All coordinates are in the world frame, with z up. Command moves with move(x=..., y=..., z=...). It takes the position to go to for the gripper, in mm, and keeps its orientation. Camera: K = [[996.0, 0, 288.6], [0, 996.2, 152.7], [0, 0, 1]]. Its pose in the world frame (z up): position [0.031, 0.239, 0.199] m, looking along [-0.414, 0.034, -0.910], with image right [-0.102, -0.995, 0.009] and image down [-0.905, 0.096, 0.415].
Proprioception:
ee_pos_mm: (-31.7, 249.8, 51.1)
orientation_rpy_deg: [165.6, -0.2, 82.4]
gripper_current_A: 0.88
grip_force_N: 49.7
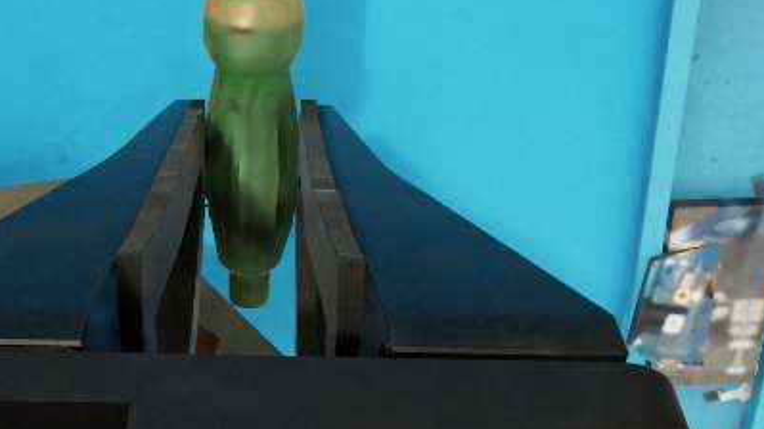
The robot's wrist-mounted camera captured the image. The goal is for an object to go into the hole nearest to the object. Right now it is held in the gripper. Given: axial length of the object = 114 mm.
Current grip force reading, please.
49.7 N
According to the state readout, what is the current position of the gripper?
(-31.7, 249.8, 51.1)
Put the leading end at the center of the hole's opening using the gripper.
move(x=-39.4, y=263.5, z=51.6)
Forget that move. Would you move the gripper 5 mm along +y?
move(x=-31.7, y=254.8, z=51.1)
